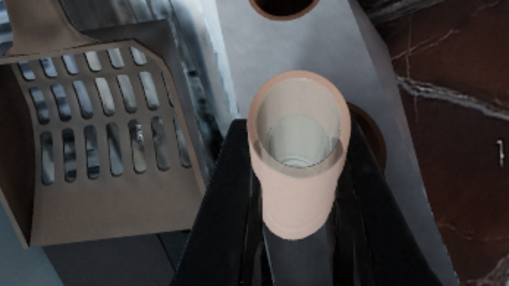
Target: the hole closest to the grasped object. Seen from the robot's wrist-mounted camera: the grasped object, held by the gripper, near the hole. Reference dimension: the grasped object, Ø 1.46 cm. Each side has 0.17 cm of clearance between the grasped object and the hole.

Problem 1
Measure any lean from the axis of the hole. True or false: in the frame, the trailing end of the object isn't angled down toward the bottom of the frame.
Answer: True

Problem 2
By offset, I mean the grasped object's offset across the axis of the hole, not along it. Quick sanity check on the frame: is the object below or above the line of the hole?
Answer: Below

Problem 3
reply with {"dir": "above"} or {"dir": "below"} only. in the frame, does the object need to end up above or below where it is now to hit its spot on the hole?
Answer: {"dir": "above"}

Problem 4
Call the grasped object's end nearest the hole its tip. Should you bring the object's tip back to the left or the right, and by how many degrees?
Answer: The right, 4°

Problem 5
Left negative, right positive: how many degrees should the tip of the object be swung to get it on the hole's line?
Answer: 4°

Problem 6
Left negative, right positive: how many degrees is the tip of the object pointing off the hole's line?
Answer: -4°

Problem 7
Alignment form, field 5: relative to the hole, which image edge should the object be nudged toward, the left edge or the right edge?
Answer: Right edge
